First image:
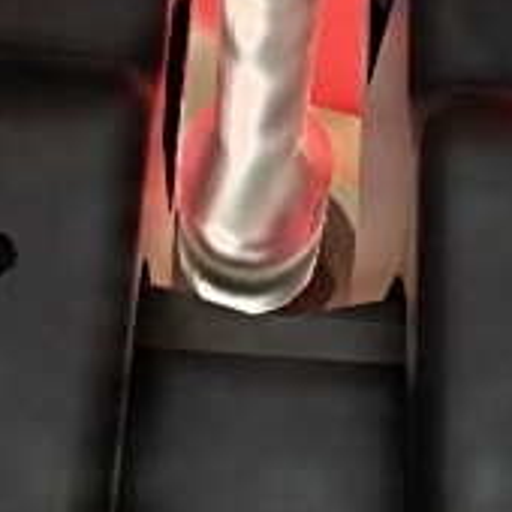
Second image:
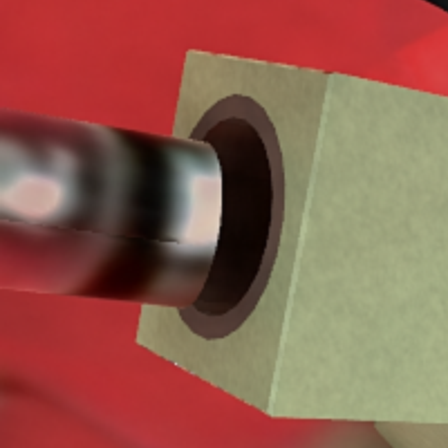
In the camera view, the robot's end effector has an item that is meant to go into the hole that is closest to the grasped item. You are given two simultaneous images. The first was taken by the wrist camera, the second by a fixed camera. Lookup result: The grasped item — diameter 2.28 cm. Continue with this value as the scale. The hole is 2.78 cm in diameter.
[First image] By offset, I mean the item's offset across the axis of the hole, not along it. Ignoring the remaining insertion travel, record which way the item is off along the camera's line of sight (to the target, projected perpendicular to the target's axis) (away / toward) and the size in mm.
Away, 0.8 mm
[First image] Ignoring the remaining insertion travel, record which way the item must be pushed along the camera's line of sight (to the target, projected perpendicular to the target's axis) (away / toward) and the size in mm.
Toward, 0.8 mm
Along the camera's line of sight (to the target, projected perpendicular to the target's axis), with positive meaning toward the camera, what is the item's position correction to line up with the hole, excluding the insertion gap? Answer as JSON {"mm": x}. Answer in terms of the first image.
{"mm": 0.8}
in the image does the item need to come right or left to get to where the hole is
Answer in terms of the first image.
right
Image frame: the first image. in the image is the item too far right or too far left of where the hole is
too far left
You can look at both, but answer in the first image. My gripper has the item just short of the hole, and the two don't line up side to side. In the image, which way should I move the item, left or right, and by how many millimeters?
Right, 1.5 mm
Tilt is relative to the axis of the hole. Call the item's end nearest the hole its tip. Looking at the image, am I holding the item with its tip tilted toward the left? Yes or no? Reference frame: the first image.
Yes
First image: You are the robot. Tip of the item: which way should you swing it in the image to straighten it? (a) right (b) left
a
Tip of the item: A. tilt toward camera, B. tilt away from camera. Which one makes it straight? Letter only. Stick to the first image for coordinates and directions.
B
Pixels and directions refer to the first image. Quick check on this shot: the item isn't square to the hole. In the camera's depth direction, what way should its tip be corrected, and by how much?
Away from the camera, 7°
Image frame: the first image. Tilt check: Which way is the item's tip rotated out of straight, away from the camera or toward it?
The tip is rotated 7° toward the camera.
